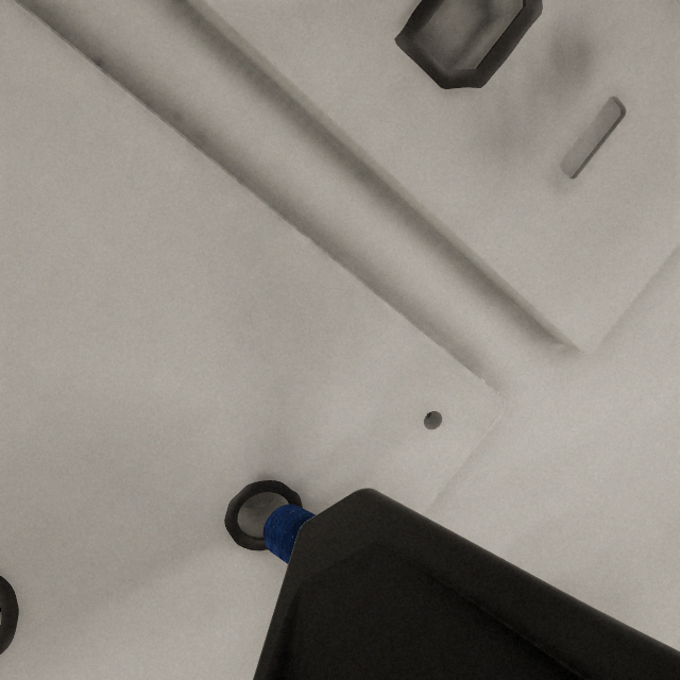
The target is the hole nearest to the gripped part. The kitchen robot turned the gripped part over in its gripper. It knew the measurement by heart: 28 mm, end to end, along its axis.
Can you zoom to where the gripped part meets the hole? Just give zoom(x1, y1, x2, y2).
zoom(170, 430, 340, 600)
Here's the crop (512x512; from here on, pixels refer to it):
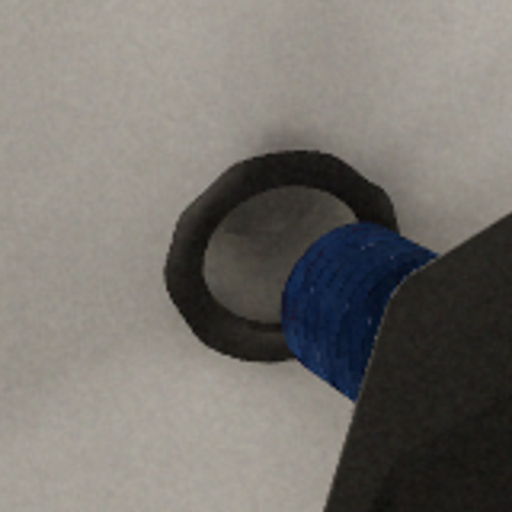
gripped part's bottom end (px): [347, 298]
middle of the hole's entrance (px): [285, 259]
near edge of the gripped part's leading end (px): [319, 229]
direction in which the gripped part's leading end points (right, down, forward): [-0.50, 0.05, 0.87]
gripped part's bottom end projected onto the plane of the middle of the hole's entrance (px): [334, 261]

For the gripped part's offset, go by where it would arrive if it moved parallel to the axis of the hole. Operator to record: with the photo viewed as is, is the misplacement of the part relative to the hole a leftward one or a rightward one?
Rightward

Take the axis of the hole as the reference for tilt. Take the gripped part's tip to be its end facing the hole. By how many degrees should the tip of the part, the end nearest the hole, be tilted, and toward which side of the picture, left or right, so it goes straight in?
18° to the right

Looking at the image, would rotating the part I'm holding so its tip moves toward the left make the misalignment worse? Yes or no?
Yes

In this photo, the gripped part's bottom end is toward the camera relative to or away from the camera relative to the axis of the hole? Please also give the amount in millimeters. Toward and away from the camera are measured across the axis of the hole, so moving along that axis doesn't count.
1.2 mm away

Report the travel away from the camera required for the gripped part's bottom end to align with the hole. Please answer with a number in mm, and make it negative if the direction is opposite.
-1.2

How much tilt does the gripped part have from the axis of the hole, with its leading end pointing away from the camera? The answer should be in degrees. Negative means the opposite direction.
13

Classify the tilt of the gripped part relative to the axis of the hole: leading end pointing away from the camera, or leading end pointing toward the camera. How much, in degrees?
13° away
